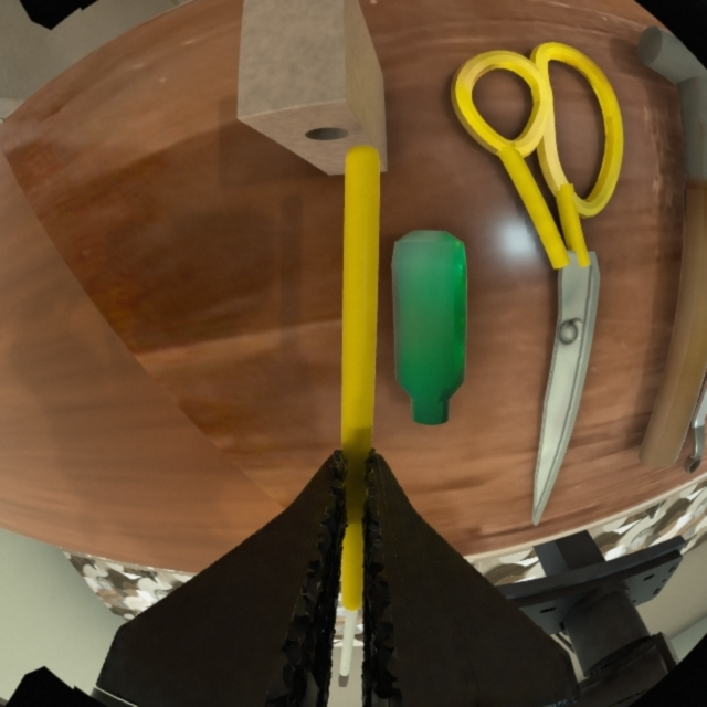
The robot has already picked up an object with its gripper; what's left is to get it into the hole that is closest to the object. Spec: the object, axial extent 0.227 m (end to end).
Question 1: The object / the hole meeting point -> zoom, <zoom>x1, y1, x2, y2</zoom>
<zoom>310, 80, 500, 270</zoom>
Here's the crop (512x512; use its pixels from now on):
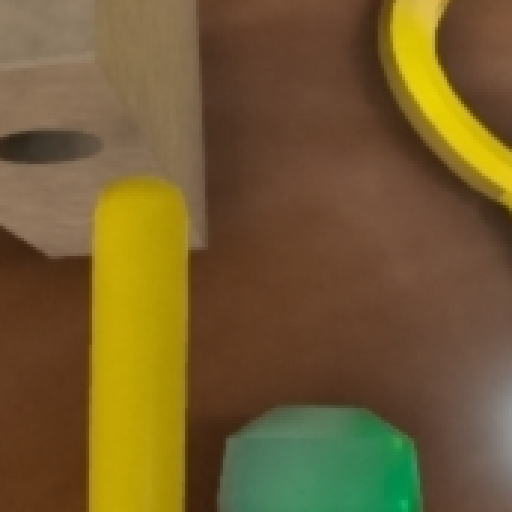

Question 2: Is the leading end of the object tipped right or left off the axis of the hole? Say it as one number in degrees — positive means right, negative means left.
3

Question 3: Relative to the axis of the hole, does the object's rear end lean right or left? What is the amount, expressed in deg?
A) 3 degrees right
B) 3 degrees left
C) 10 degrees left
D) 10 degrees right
B

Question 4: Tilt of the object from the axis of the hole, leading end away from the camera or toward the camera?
Away

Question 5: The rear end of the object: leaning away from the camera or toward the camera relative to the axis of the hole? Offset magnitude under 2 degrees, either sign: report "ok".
Toward

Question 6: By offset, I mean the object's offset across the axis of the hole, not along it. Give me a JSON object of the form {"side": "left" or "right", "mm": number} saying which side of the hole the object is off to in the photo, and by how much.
{"side": "right", "mm": 8.6}

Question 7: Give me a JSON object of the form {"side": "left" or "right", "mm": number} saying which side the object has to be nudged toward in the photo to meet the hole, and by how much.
{"side": "left", "mm": 8.6}

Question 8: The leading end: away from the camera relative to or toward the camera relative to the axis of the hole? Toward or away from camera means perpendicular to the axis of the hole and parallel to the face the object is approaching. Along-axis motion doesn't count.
Toward

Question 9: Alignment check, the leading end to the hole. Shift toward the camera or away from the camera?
Away

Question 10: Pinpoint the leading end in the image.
[141, 182]

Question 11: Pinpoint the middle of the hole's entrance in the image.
[45, 147]

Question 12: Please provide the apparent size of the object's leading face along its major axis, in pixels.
83

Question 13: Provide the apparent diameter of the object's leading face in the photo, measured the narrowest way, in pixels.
26

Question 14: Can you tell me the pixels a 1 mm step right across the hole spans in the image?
10.7

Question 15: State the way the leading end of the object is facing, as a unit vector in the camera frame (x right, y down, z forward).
[0.03, -0.97, -0.24]

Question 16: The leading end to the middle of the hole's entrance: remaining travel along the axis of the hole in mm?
5.8 mm

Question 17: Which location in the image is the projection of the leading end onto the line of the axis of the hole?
[46, 203]

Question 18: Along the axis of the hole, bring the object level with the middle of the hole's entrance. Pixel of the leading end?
[139, 123]

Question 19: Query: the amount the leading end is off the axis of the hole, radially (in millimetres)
10.8
